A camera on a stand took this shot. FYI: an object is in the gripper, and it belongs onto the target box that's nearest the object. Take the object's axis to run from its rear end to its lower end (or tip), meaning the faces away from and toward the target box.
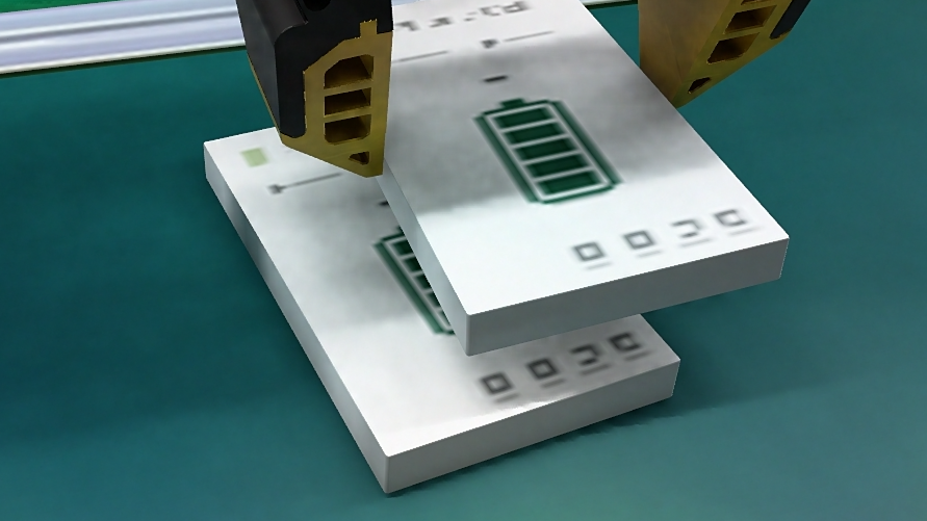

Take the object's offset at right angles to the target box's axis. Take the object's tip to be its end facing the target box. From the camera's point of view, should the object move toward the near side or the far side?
Toward the near side.
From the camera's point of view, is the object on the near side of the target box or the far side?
The far side.
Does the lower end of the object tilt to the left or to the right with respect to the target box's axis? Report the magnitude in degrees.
right, 3°
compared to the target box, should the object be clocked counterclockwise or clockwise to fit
counterclockwise
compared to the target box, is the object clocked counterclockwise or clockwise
clockwise
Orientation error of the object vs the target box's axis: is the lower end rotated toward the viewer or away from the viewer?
away
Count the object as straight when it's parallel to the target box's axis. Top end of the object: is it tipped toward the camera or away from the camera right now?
toward
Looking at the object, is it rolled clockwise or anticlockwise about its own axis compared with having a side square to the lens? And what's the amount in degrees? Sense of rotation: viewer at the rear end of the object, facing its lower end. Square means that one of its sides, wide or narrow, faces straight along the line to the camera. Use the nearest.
anticlockwise, 24°
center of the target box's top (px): (418, 239)
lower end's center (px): (519, 155)
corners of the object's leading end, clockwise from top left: (313, 58), (555, 13), (781, 279), (466, 358)
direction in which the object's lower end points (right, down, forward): [0.02, 0.76, 0.65]
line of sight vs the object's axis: 54°
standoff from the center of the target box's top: 0.0196 m
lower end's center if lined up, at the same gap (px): (421, 180)
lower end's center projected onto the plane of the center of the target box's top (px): (512, 214)
